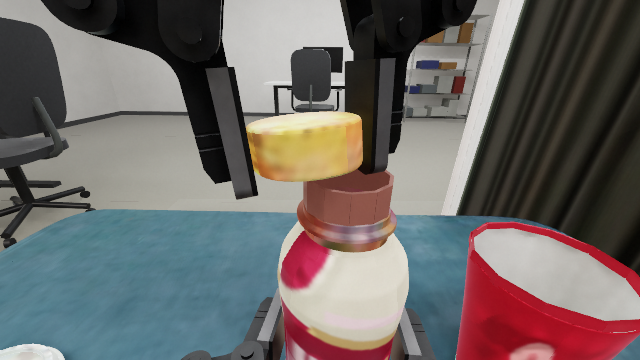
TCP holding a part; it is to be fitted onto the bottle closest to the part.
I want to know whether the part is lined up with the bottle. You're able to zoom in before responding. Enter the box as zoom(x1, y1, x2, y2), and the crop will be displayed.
zoom(70, 0, 410, 340)
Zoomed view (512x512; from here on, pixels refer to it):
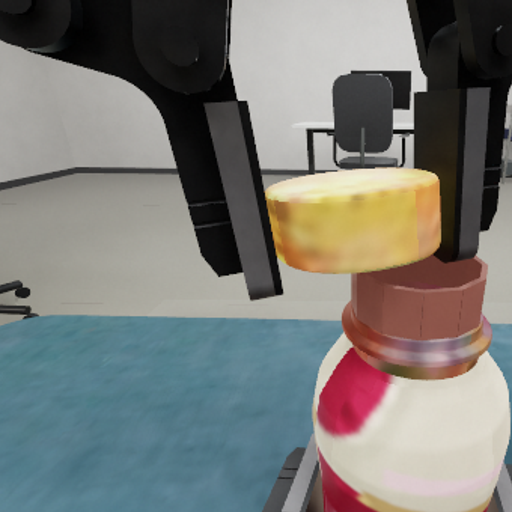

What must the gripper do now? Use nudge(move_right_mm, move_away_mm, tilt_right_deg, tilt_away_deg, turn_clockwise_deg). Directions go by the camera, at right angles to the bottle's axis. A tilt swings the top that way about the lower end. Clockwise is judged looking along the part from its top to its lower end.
nudge(14.6, 0.9, 4, 0, 0)

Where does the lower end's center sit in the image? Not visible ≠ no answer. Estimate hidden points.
(359, 247)

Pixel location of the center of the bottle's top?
(419, 261)

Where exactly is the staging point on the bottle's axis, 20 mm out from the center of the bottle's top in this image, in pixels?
(424, 178)

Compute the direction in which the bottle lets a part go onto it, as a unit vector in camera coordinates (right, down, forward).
[-0.01, 0.92, 0.40]

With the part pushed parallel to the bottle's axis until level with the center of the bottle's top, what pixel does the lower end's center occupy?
(359, 261)
